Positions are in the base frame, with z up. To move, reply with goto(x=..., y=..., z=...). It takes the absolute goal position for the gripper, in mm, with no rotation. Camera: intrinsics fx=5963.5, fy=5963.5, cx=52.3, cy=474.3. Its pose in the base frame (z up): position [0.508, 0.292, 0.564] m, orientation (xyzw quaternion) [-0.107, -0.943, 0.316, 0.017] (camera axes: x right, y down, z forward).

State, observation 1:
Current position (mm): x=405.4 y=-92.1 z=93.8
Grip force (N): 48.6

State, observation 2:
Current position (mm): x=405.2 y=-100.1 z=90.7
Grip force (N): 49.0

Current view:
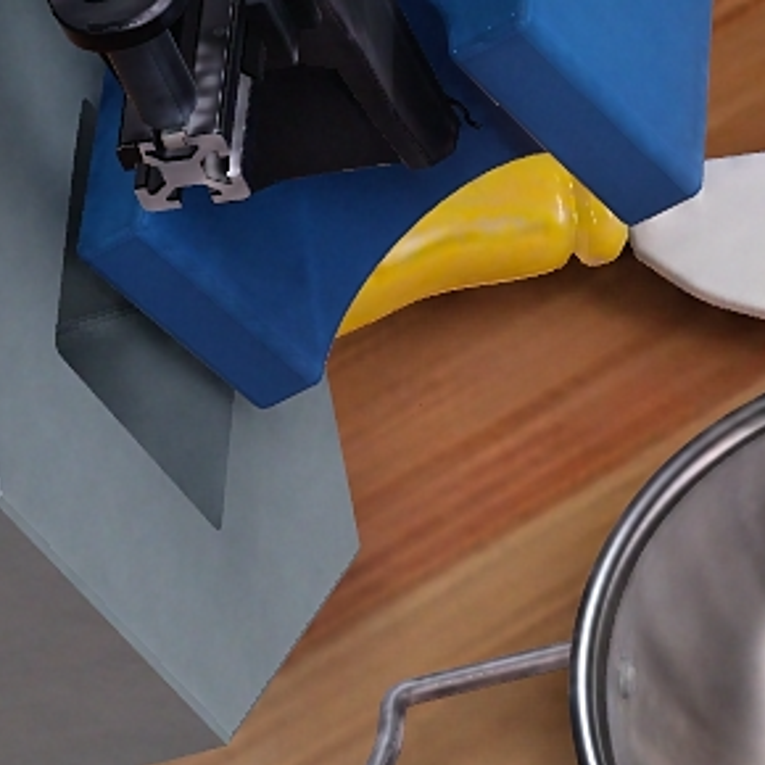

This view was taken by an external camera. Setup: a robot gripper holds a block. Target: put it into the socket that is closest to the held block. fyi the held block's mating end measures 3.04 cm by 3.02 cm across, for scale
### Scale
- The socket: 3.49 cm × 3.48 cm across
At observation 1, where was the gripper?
x=405.4 y=-92.1 z=93.8

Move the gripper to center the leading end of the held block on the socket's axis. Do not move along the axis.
goto(x=407.5, y=-91.4, z=89.9)
